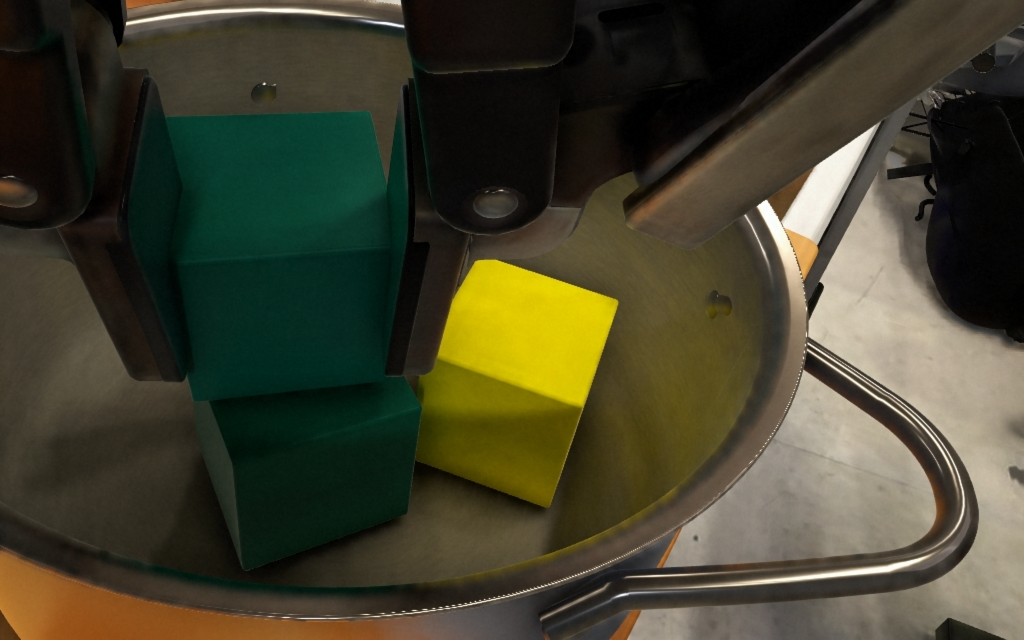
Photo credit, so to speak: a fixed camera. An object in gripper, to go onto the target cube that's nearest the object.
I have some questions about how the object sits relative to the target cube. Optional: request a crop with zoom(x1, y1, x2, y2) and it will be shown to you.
zoom(30, 120, 550, 640)
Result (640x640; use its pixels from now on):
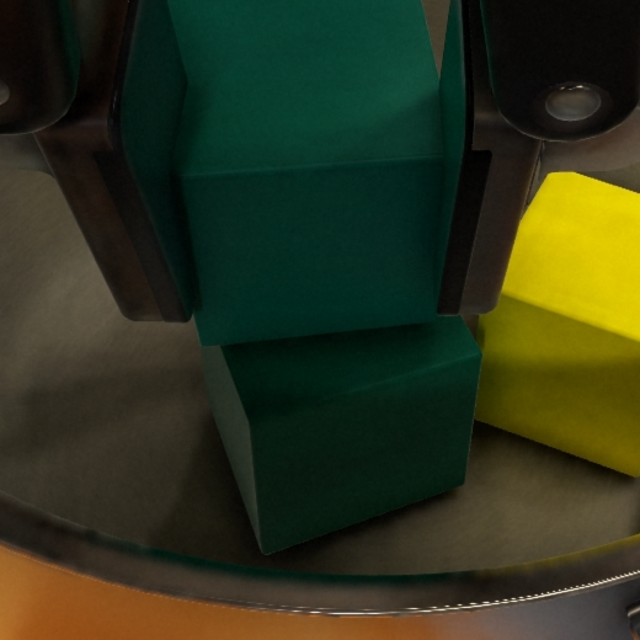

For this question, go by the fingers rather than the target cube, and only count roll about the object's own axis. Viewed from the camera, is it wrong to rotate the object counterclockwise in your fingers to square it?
Yes

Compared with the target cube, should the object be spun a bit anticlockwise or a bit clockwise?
anticlockwise

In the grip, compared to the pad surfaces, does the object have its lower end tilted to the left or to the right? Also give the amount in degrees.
1° left

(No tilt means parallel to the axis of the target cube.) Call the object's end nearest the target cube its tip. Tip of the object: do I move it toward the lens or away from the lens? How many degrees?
Toward the lens, 6°

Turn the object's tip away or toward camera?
toward

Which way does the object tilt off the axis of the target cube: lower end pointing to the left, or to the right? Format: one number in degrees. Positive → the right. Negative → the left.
2

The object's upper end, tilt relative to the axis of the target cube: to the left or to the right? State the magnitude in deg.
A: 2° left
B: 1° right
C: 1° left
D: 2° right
A

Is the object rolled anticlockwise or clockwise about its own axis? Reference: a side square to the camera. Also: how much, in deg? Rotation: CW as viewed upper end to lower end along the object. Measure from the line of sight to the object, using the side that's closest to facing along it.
1° anticlockwise

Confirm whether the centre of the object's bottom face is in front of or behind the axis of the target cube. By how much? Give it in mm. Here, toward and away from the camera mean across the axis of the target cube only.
7.4 mm behind

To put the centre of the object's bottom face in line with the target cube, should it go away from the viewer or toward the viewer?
toward
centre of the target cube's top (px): (333, 303)
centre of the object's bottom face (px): (318, 244)
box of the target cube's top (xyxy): [185, 206, 486, 424]
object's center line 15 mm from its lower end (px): (311, 163)
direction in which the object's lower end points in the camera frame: [-0.14, 0.65, 0.75]
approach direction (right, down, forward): [-0.16, 0.73, 0.67]
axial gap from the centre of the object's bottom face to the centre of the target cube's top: 3.3 mm
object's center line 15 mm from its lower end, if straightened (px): (316, 154)
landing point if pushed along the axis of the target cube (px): (318, 262)
